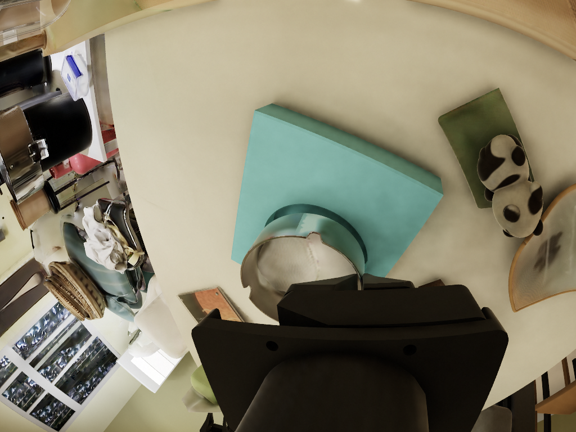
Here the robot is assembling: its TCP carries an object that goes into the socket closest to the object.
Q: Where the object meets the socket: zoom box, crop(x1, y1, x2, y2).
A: crop(230, 140, 420, 330)
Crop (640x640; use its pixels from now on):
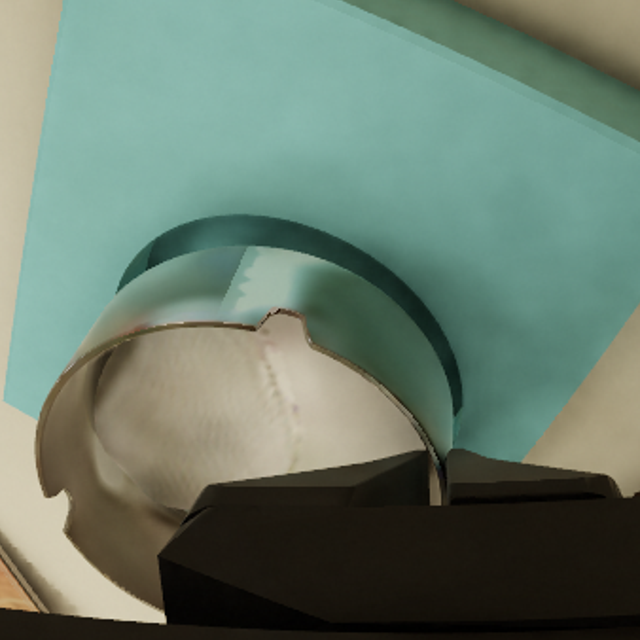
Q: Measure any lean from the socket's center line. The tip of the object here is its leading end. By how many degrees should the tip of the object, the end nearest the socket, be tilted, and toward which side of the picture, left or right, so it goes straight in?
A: 7.0° to the right
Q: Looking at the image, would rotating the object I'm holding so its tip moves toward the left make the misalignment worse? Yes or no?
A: Yes
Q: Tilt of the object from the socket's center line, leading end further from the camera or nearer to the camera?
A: Further
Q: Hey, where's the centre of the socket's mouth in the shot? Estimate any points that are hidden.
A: [277, 378]
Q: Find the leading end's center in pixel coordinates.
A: [263, 410]
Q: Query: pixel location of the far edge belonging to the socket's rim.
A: [221, 478]
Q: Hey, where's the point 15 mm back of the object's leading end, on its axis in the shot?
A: [249, 453]
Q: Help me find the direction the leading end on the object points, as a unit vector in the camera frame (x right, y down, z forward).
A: [0.25, -0.45, 0.86]
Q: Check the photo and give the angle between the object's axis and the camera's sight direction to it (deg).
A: 38.2°
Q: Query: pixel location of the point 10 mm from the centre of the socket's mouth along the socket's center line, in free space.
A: [262, 407]
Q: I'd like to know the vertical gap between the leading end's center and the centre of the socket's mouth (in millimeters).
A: 10.2 mm
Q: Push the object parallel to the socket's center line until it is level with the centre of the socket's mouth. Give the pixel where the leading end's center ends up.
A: [279, 381]
